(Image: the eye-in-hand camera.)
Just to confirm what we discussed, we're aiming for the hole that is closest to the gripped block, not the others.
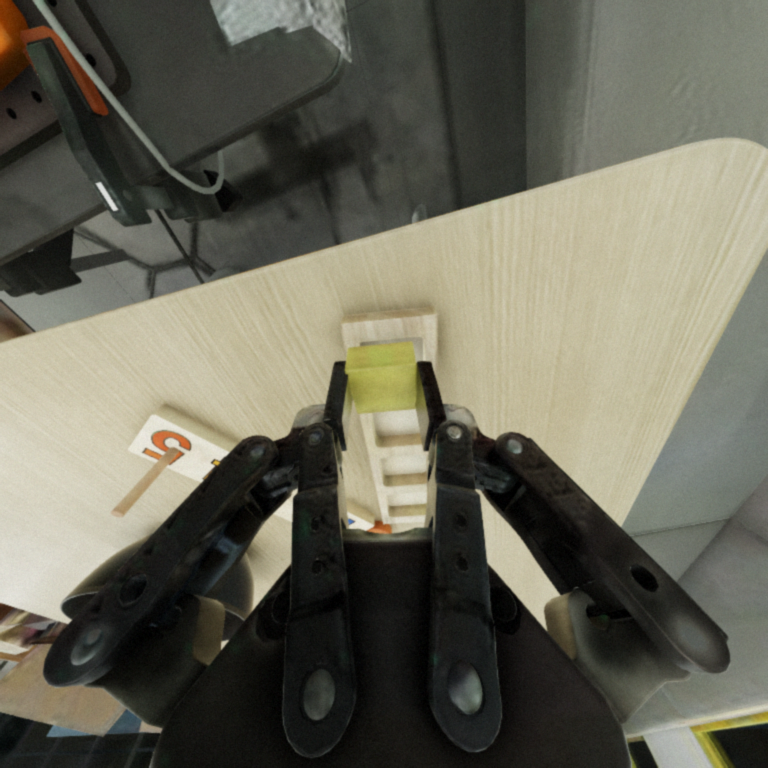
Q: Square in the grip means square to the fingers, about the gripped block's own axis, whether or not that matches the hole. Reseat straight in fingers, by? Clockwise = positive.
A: +7°
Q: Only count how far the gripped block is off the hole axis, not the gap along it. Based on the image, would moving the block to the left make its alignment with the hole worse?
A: Yes
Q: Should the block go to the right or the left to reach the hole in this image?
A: The right
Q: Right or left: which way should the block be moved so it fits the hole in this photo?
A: right
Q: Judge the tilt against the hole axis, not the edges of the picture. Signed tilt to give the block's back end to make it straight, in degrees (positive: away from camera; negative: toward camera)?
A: -10°
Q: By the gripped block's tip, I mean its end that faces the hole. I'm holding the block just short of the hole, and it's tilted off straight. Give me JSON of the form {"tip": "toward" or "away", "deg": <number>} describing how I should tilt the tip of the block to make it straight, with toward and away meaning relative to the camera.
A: {"tip": "away", "deg": 10}
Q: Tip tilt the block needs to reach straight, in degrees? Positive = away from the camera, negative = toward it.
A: +10°
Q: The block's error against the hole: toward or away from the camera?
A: Toward
